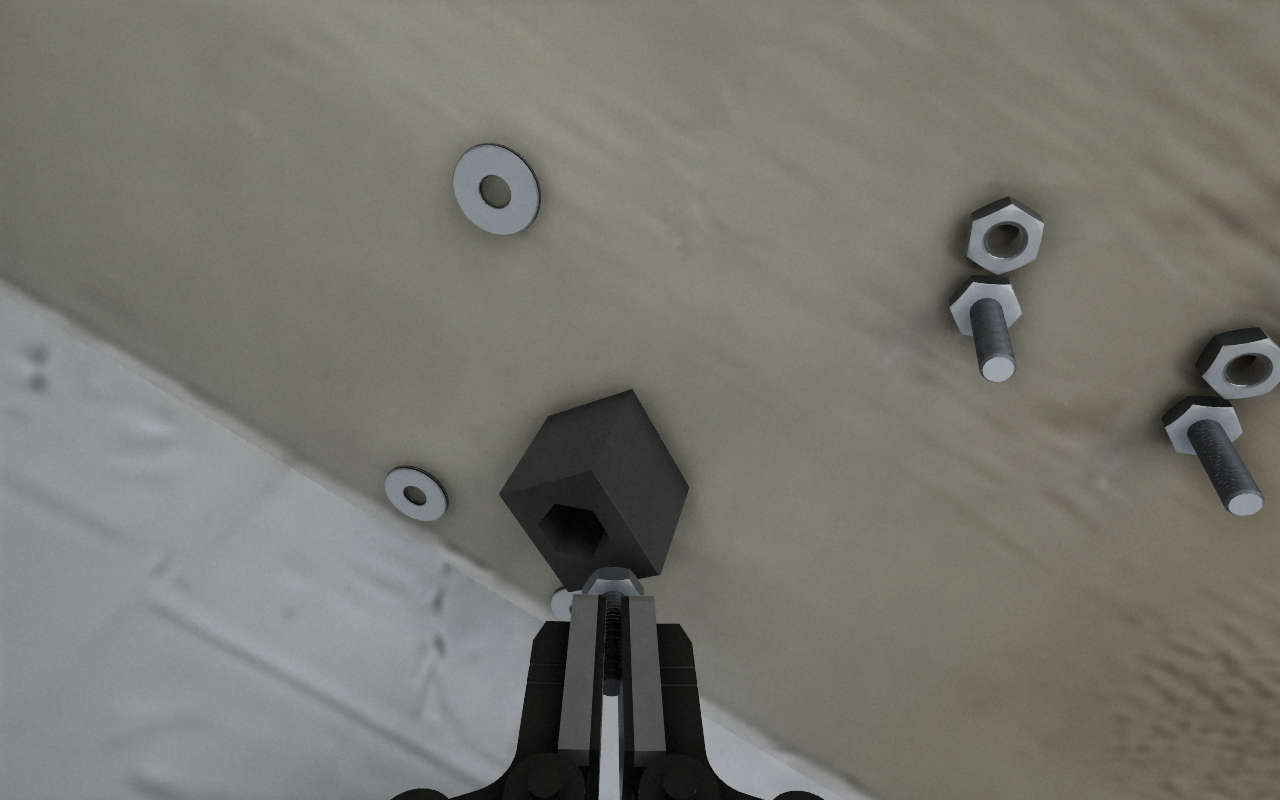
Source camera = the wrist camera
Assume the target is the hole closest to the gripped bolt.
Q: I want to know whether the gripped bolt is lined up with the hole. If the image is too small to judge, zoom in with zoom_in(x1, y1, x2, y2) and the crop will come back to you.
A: zoom_in(480, 410, 780, 710)
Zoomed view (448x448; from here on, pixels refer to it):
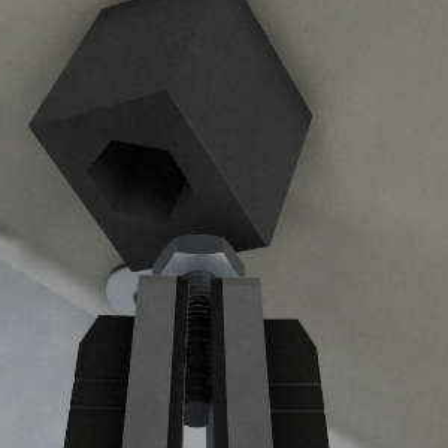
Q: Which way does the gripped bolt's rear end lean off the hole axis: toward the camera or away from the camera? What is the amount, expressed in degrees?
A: toward, 9 degrees
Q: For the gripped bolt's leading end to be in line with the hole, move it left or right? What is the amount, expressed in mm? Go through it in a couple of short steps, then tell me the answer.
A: Leading end at (198, 264), hole at (140, 181)
Gap along the axis ≈ 9.8 mm
Pushed straight in, it lands at (217, 217)
Its miss has a component of 84.6 px right
Scale that way ≈ 6.56 px/mm
Offset = 84.6 / 6.56 = 12.9 mm
Answer: left, 12.9 mm
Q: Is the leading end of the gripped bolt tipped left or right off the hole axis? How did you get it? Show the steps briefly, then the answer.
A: Leading end at (198, 264)
20 mm back along its center line: (197, 373)
If it were straight, that would be at (155, 375)
The difference has a component of 37.4 px right
At about 7.62 px/mm, that's 37.4 / 7.62 = 4.9 mm
Its rear end leans asin(4.9 / 20) = 14° that way, so its leading end points left
Answer: left
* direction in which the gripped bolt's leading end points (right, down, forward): [-0.02, -0.51, 0.86]
